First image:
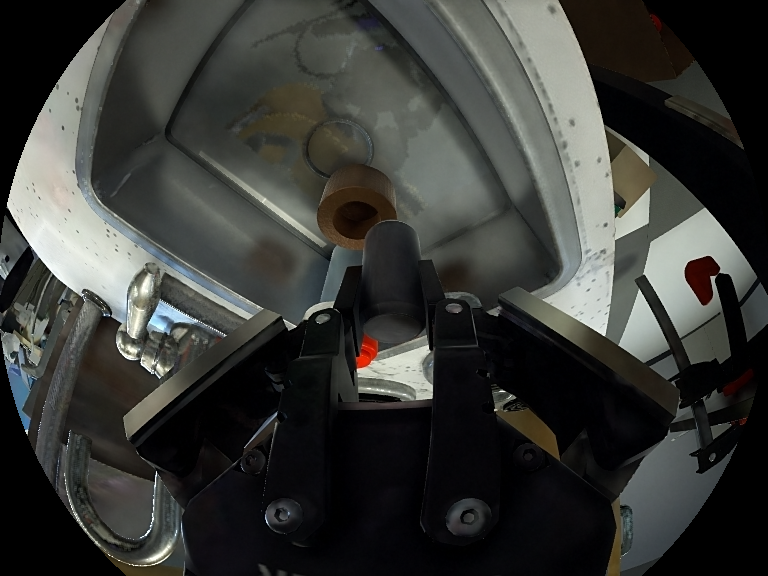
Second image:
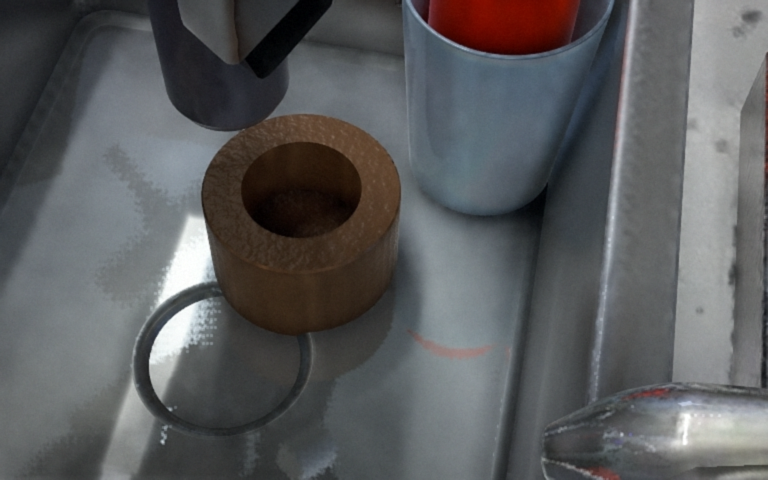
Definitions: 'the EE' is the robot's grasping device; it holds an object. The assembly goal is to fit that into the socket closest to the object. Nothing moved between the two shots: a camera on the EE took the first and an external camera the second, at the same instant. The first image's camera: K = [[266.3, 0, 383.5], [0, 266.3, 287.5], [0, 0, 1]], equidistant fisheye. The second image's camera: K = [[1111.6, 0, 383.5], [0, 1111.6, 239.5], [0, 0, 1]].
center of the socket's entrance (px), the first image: (356, 221)
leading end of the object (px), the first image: (391, 237)
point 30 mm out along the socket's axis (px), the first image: (352, 257)
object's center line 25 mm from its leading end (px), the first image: (392, 273)
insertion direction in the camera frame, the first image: [-0.01, -0.78, 0.62]
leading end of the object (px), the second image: (229, 90)
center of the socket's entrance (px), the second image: (301, 188)
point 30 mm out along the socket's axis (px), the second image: (296, 104)
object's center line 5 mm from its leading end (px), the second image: (227, 76)
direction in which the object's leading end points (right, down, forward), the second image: [-0.02, 0.54, 0.84]
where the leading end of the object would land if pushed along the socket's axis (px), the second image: (237, 146)
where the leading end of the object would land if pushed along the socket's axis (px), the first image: (390, 215)
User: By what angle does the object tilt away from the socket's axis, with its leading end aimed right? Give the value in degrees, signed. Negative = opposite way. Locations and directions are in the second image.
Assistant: 1
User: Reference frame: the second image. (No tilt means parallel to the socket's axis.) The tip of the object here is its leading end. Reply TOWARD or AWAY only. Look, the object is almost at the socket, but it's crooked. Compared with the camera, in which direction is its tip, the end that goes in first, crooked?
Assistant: AWAY
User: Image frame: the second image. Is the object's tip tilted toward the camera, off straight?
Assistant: No.
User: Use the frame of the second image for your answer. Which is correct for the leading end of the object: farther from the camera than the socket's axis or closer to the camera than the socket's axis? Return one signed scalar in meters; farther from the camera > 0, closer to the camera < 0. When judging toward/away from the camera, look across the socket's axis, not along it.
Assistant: 0.0144
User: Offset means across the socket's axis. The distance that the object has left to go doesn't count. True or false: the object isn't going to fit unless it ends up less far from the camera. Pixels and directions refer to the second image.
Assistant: True
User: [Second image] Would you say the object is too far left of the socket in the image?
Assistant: Yes
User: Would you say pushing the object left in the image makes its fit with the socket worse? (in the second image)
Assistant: Yes
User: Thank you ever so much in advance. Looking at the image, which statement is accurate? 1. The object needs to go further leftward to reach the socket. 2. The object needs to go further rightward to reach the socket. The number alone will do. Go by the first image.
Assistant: 1
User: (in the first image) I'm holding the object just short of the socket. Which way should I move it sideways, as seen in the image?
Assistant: Left.
